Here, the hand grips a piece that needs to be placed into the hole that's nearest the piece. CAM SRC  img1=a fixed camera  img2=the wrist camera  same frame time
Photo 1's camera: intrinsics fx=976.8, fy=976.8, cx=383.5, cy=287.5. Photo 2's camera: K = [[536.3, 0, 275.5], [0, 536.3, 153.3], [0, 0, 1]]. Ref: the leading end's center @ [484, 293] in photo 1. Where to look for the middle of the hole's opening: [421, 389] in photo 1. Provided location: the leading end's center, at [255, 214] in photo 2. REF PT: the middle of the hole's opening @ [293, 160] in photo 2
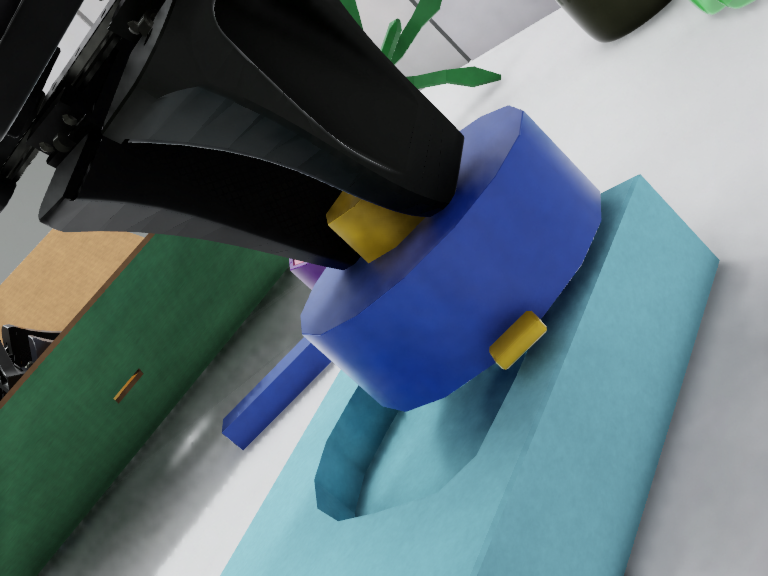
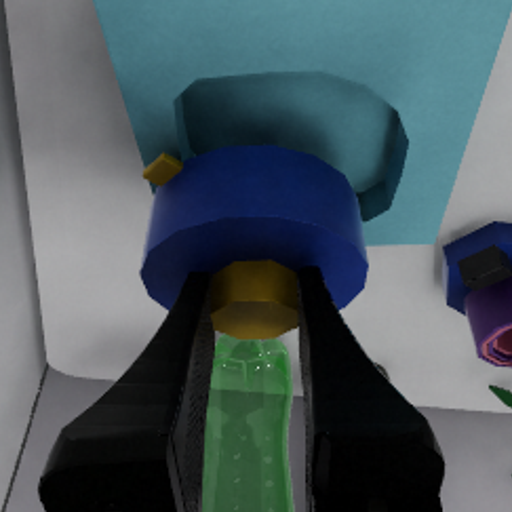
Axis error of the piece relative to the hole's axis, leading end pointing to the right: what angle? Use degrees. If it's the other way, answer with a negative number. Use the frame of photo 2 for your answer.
-1
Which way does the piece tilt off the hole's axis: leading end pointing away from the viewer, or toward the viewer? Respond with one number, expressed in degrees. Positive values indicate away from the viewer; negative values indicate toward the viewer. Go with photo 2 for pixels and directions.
-1
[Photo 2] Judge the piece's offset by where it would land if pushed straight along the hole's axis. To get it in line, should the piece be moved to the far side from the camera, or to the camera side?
To the camera side, 23.5 mm.
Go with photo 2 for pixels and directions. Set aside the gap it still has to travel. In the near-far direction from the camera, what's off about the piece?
It's too far from the camera.
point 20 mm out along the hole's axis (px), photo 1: [361, 335]
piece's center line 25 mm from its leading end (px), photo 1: [410, 222]
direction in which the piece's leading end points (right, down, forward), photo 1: [0.71, 0.66, 0.26]
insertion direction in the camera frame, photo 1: [0.70, 0.65, 0.28]
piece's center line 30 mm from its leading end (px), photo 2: [255, 292]
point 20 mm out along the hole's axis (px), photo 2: [295, 210]
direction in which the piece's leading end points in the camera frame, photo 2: [-0.02, -0.74, 0.67]
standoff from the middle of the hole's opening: 3.5 mm
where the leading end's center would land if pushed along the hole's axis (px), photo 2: [255, 206]
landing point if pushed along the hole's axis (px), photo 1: [493, 303]
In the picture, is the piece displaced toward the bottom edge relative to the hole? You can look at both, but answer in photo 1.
No
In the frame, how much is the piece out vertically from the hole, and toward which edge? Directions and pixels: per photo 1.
26.6 mm, toward the top edge
